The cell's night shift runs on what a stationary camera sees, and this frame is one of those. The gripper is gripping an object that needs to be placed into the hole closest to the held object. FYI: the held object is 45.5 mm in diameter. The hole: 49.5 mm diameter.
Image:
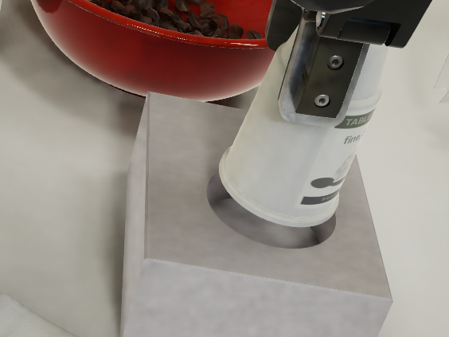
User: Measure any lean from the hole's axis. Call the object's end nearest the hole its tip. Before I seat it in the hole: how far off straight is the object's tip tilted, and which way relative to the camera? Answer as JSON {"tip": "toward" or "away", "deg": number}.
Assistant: {"tip": "away", "deg": 2}

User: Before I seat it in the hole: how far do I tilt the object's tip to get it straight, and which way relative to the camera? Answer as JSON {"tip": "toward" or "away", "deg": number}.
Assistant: {"tip": "toward", "deg": 2}

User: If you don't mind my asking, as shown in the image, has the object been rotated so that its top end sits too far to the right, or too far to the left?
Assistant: Its top end sits 4° too far to the right.
